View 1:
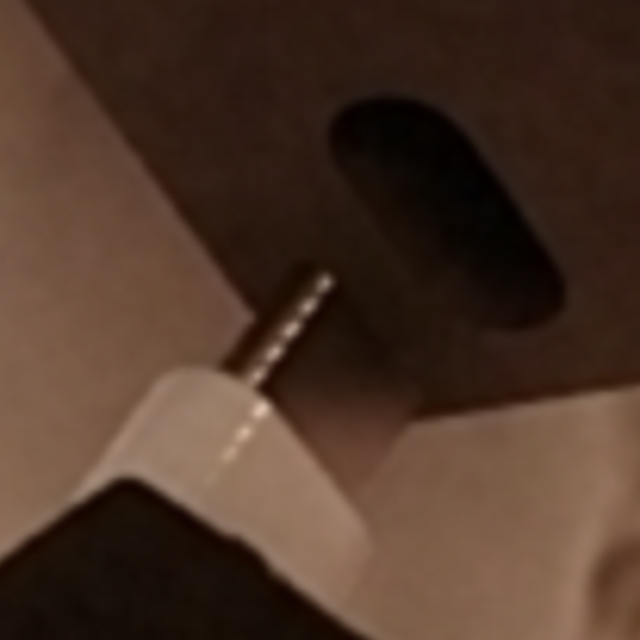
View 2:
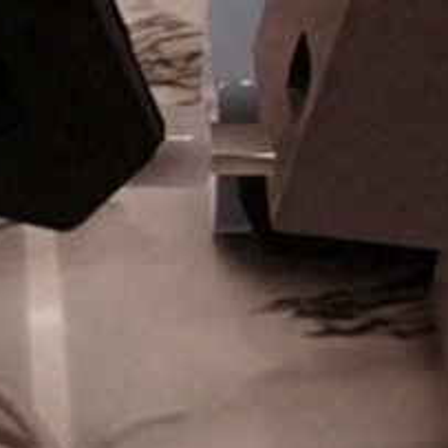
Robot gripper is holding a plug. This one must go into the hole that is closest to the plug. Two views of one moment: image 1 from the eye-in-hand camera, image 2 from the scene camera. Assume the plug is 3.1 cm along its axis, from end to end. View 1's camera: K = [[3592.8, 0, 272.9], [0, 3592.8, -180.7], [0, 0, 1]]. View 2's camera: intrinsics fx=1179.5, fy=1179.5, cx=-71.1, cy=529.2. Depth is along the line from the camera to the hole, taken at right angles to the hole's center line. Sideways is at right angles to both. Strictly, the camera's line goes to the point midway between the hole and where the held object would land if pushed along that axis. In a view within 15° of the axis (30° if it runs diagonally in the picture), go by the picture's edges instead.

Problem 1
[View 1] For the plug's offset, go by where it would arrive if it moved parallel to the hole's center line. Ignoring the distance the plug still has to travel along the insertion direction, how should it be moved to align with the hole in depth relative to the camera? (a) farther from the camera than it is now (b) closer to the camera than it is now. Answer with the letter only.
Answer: b
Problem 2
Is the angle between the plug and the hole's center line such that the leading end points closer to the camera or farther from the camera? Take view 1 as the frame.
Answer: closer
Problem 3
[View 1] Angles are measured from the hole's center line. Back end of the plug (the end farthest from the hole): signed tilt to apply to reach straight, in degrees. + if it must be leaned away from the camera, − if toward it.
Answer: -5°
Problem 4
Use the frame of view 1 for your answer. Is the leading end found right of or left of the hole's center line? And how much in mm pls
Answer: left, 0.3 mm
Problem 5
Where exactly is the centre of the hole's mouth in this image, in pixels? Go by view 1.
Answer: (446, 216)
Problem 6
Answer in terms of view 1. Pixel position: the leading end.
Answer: (357, 334)
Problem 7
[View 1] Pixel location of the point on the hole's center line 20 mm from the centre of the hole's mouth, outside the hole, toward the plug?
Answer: (200, 584)
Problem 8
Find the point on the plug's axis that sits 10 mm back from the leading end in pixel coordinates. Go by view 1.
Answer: (231, 518)
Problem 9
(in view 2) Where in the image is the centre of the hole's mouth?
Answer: (298, 78)
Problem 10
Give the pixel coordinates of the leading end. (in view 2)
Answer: (271, 148)
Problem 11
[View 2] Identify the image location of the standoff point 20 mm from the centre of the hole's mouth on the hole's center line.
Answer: (117, 58)
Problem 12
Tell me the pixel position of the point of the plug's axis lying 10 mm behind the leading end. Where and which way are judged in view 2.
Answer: (181, 147)
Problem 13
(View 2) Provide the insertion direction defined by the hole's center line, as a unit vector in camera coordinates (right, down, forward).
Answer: [0.99, 0.12, -0.03]
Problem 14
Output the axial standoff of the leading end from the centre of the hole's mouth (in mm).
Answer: 1.4 mm
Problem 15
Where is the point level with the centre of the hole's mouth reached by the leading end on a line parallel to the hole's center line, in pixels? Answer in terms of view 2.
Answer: (283, 150)
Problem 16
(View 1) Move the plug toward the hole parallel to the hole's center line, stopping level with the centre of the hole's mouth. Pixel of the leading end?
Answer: (373, 310)
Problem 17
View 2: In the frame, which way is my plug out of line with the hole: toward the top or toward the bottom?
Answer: bottom
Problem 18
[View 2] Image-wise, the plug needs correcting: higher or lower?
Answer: Higher
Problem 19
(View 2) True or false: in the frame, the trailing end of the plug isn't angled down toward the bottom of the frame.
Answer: False
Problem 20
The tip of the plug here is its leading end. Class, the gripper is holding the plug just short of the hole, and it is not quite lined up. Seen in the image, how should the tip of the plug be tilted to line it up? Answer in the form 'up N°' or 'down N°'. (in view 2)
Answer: down 5°
